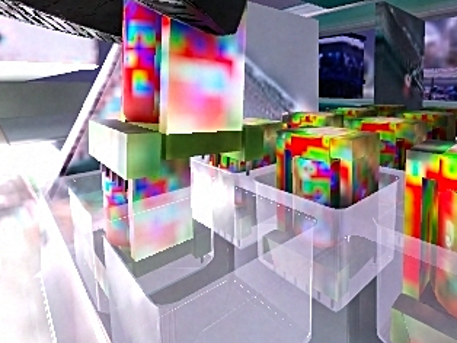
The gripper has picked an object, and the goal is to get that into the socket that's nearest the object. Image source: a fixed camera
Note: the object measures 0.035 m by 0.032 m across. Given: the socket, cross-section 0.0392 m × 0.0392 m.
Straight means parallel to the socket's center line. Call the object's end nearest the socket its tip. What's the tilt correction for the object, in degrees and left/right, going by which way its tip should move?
4° right
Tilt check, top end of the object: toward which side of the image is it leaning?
Right
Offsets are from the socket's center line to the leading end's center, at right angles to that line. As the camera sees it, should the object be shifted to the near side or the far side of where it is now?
the near side
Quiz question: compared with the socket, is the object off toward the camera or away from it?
Away from it
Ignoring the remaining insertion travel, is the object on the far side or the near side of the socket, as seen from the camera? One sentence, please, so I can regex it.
It is on the far side.
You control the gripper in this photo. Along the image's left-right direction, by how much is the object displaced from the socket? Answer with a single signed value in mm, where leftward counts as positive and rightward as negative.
+8 mm
